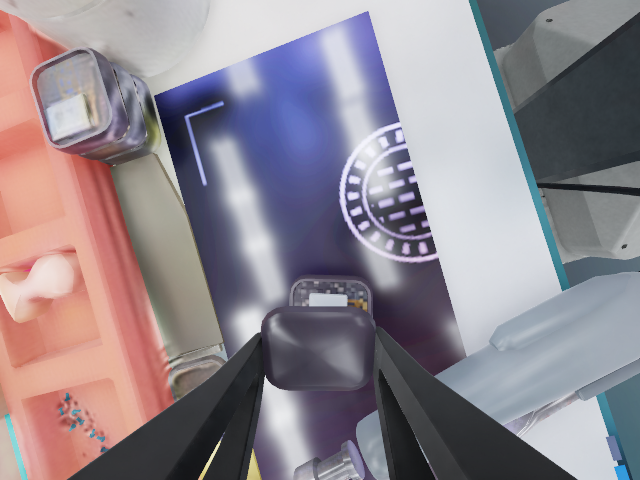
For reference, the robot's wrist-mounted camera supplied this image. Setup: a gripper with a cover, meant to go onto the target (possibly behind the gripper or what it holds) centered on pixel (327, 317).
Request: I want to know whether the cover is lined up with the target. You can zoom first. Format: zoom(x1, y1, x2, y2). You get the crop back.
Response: zoom(200, 240, 390, 430)
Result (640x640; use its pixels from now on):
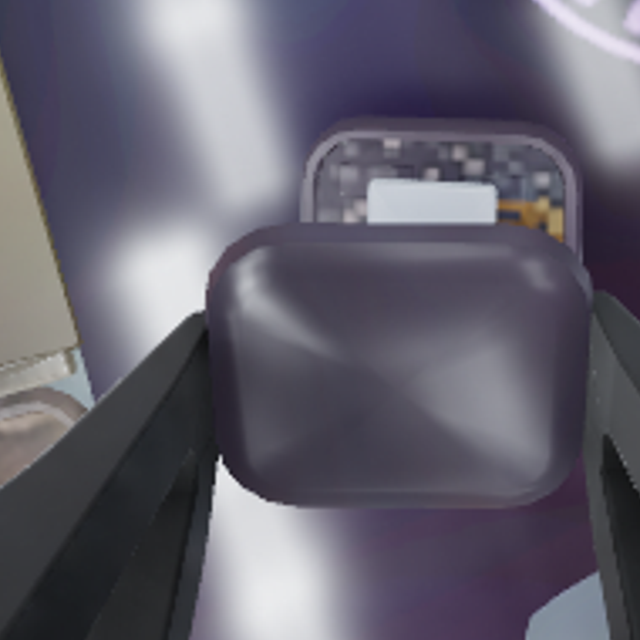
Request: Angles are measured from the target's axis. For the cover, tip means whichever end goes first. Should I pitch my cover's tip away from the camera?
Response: Yes.
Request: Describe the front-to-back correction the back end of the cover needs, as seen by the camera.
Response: Leaning toward the camera
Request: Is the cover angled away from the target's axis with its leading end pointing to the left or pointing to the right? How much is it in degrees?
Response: 10 degrees left
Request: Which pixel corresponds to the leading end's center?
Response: [399, 362]
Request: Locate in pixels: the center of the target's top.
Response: [429, 261]
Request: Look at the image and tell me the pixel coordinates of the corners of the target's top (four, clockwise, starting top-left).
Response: [366, 180], [497, 187], [492, 344], [362, 334]
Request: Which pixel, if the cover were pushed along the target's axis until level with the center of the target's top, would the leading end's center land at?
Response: [430, 259]
